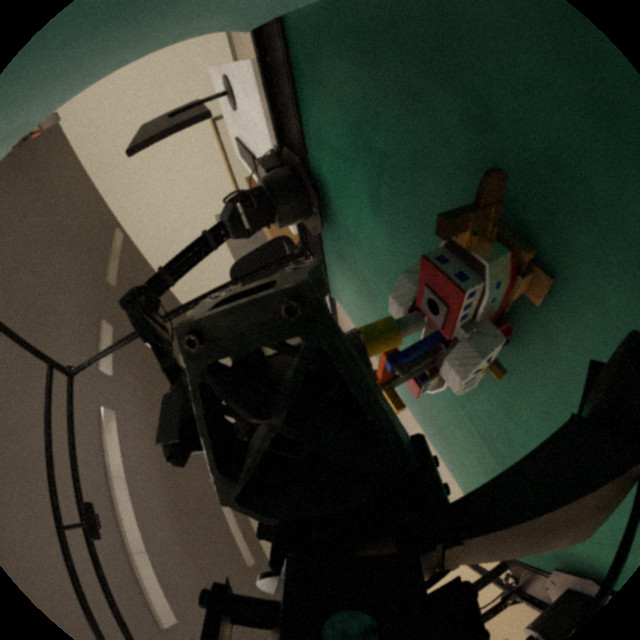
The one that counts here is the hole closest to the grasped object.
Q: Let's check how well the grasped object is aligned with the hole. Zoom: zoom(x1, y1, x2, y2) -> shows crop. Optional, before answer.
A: zoom(330, 230, 470, 370)
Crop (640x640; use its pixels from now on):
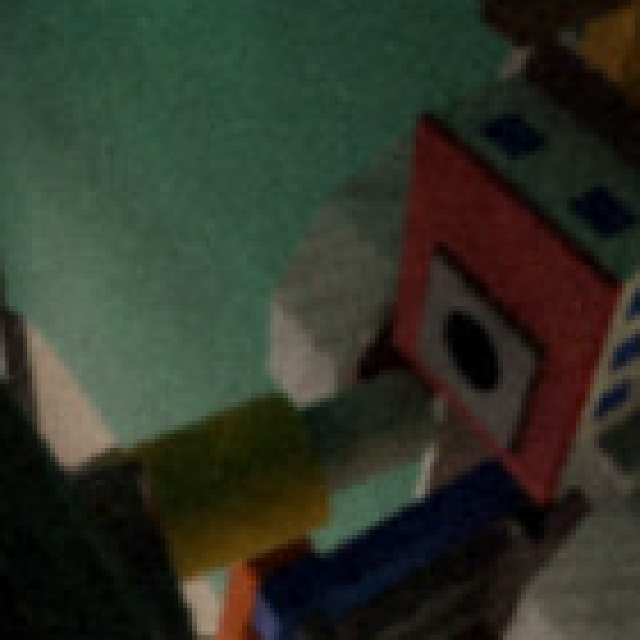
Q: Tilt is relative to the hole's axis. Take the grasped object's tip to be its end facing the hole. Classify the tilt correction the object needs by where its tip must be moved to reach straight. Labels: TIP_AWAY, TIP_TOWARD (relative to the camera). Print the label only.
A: TIP_AWAY
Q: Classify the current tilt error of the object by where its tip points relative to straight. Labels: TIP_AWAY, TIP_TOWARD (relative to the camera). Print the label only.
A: TIP_TOWARD
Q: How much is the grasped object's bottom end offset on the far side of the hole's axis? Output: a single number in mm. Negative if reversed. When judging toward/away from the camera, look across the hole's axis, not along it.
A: -7.6
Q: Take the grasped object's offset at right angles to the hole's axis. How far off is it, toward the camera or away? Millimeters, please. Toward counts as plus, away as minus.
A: +7.6 mm
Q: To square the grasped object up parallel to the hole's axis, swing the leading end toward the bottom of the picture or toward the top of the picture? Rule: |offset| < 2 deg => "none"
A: up
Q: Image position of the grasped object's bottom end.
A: (422, 407)
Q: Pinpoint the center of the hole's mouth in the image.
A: (471, 351)
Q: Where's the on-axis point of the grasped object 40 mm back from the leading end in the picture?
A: (186, 504)
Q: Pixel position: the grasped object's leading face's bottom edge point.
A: (437, 446)
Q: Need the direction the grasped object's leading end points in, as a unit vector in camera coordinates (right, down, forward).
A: [0.93, -0.36, -0.02]
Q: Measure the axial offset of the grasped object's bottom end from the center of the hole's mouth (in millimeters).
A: 17.0 mm
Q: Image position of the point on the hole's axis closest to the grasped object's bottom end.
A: (391, 395)
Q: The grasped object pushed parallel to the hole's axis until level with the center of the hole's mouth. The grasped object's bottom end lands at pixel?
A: (503, 362)
